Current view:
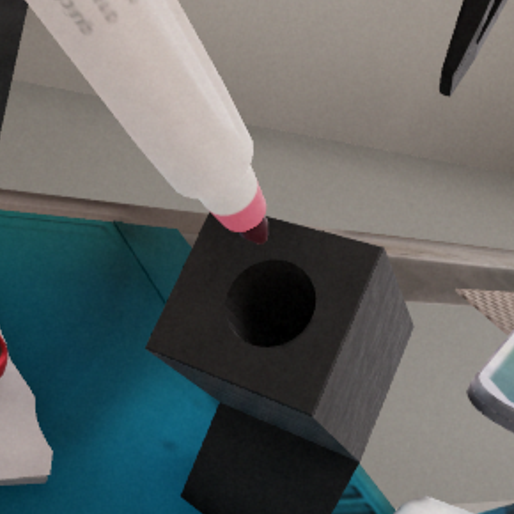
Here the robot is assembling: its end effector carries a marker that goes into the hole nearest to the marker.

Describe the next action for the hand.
Swing the marker's back end 4° down in the image, pivoting on its leading end. Move the marker 0.5 cm left and 0.2 cm down in the image. Then slide it straight in.
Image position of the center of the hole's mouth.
(269, 302)
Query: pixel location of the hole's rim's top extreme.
(266, 260)
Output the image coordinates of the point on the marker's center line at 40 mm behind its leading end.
(146, 64)
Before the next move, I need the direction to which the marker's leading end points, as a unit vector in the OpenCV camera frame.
[0.44, 0.44, 0.78]
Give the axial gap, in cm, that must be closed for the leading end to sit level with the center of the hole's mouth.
2.0 cm
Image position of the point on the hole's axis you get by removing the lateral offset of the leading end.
(231, 255)
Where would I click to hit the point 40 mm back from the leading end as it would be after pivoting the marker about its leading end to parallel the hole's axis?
(153, 82)
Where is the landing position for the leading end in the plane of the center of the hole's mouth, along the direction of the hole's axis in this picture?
(296, 289)
